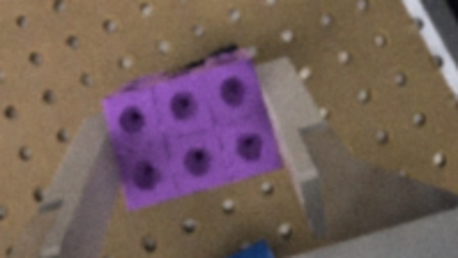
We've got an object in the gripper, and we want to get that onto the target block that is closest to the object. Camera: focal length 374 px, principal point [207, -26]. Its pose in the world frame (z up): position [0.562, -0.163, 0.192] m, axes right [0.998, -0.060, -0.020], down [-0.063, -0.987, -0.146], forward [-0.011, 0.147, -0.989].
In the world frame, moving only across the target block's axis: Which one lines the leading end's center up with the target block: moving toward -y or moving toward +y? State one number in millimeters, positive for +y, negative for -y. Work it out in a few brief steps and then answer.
Move to the right ≈ 2.8 mm, along [1.00, -0.06, 0.00]
Move toward the bottom of the picture ≈ 0.3 mm, along [-0.06, -1.00, 0.00]
y: 2.8 × -0.06 + 0.3 × -1.0 = -0.5 mm
So: -0.5
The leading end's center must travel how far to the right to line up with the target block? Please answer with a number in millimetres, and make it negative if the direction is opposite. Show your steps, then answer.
Leading end at [197, 106], target block at [203, 102]
Gap along the axis ≈ 12.9 mm
Pushed straight on, it lands at [198, 101]
Its miss has a component of 5.4 px to the left
Scale that way ≈ 1.96 px/mm
Offset = 5.4 / 1.96 = 2.8 mm
So: 2.8
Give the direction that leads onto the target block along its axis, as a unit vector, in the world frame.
[0.00, 0.00, -1.00]
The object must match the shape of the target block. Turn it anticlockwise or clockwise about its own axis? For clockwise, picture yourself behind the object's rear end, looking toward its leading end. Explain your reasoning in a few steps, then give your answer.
Across its leading end, its midline runs from [137, 123] to [257, 90]
Matched to the target block, that would run from [141, 133] to [253, 80]
So it's rolled about 10° clockwise
So: Anticlockwise
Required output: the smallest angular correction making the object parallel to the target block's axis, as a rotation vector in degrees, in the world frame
[-2, 1, 0]
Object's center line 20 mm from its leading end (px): [194, 118]
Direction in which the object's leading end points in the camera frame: [0.04, 0.10, 0.99]
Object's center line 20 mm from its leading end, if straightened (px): [195, 116]
